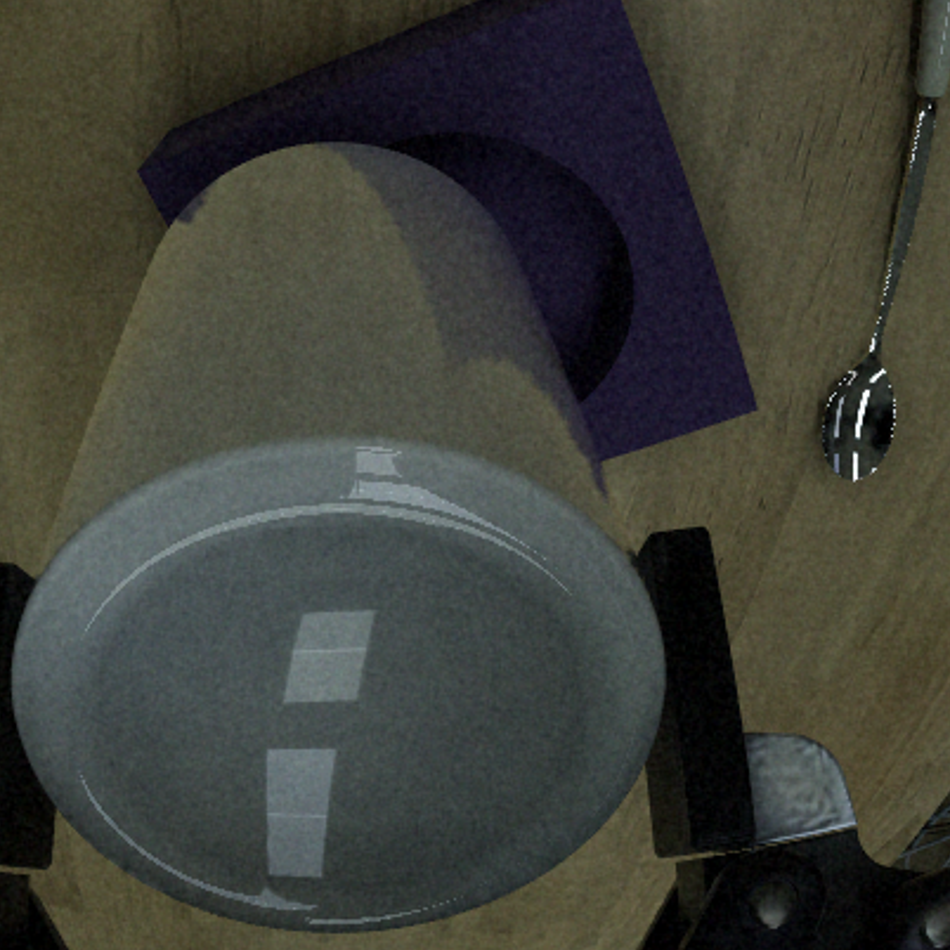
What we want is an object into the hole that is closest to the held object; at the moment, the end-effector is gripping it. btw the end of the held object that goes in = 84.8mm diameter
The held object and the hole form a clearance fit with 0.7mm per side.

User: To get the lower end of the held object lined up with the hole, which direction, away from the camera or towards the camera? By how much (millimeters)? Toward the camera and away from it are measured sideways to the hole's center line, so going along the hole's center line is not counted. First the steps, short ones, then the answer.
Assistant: Leading end at (335, 339), hole at (456, 301)
Gap along the axis ≈ 31.5 mm
Pushed straight in, it lands at (353, 270)
Its miss has a component of 15.5 px towards the camera
Scale that way ≈ 3.66 px/mm
Offset = 15.5 / 3.66 = 4.2 mm
=> away, 4.2 mm
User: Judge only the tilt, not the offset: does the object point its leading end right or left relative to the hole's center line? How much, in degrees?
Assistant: left, 6 deg
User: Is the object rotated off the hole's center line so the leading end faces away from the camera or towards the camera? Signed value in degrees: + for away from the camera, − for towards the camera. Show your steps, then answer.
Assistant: If it were straight, the object would be seen about 32° from end-on
It's seen about 19° from end-on
Its back end leans 32 - 19 = 13° towards the camera, so its leading end points away from the camera
=> 13
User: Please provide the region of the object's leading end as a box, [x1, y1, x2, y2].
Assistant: [139, 141, 529, 513]
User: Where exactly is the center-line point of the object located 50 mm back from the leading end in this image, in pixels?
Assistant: (336, 435)
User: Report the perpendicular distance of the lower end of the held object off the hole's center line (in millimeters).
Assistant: 26.0 mm
